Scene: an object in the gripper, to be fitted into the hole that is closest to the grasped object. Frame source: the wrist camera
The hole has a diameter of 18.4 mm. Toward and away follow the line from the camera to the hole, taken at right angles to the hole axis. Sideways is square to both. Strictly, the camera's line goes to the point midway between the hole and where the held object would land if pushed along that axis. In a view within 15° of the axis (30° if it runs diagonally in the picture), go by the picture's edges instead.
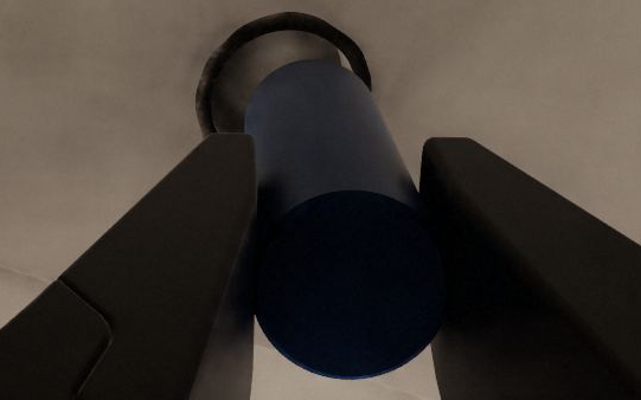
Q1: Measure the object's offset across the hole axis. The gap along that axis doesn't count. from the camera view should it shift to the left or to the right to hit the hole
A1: to the left
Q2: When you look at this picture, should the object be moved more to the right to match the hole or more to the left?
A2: left
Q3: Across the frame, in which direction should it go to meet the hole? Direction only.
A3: left
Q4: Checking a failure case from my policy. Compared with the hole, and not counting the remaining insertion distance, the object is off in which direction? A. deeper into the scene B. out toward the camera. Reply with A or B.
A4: A
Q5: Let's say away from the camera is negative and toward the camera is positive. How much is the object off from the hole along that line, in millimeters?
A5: -1.1 mm
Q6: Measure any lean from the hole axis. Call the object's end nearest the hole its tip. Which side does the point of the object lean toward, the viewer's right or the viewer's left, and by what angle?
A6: The viewer's right, 5°
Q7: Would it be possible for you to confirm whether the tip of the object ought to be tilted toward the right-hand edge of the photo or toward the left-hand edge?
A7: It ought to be tilted toward the left-hand edge.
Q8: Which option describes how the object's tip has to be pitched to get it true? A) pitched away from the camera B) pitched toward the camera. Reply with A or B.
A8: B
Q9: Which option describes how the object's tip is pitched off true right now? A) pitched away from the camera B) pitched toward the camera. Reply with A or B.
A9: A
